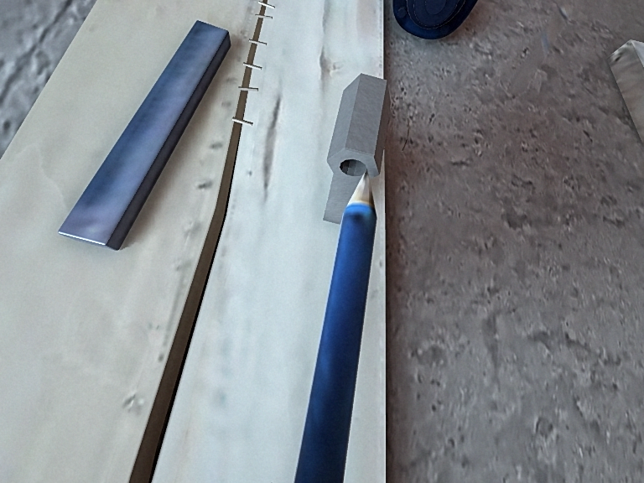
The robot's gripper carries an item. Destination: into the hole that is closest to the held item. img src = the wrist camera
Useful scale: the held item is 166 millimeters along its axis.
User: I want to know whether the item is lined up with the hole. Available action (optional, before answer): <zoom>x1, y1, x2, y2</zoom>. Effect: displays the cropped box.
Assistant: <zoom>300, 90, 450, 240</zoom>
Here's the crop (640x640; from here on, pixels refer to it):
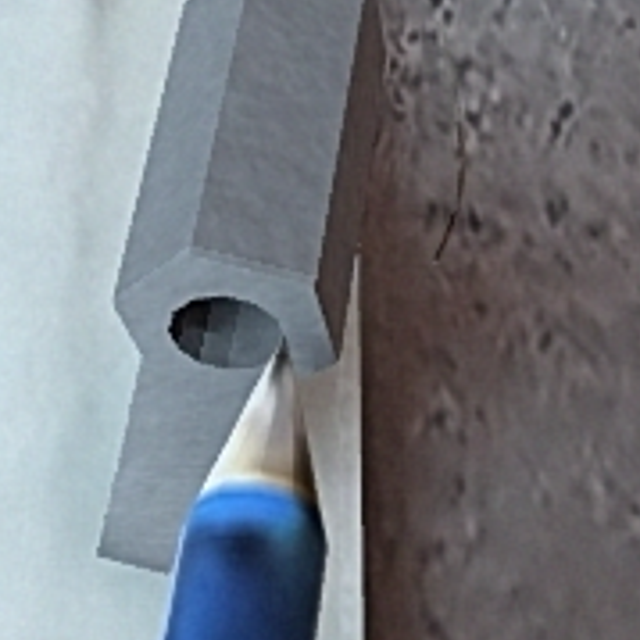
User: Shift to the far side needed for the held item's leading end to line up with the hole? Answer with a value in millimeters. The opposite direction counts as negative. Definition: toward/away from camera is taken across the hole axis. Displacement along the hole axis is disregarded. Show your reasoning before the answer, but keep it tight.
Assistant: Leading end at [285, 334], hole at [225, 334]
Gap along the axis ≈ 1.4 mm
Pushed straight in, it lands at [288, 316]
Its miss has a component of 27.8 px to the near side
Scale that way ≈ 9.43 px/mm
Offset = 27.8 / 9.43 = 2.9 mm
So: 2.9
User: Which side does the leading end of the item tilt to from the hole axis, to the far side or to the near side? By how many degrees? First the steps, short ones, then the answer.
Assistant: Leading end at [285, 334]
20 mm back along its center line: [242, 614]
If it were straight, that would be at [235, 617]
The difference has a component of 3.3 px to the near side
At about 6.28 px/mm, that's 3.3 / 6.28 = 0.5 mm
Its rear end leans asin(0.5 / 20) = 1° that way, so its leading end points to the far side
So: Far side, 1 deg
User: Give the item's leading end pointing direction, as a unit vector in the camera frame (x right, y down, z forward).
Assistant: [0.19, -0.92, 0.34]
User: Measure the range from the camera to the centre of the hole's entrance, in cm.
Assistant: 7.4 cm
